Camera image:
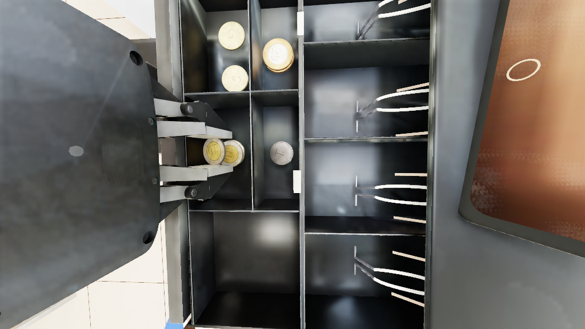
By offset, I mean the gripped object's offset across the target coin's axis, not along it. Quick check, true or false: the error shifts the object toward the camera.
False

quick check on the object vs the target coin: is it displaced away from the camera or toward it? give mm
away from the camera, 8.9 mm

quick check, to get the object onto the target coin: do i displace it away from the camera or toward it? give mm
toward the camera, 8.9 mm

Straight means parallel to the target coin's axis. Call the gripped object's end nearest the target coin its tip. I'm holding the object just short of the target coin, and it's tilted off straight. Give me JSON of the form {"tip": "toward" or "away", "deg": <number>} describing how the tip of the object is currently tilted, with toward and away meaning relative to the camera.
{"tip": "toward", "deg": 19}

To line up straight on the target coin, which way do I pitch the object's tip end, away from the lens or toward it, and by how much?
Away from the lens, 19°

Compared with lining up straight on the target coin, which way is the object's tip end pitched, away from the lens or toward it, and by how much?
Toward the lens, 19°

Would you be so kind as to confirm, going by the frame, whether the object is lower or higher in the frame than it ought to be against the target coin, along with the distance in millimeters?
Higher, 2.2 mm

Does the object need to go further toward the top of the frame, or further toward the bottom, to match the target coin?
Further toward the bottom
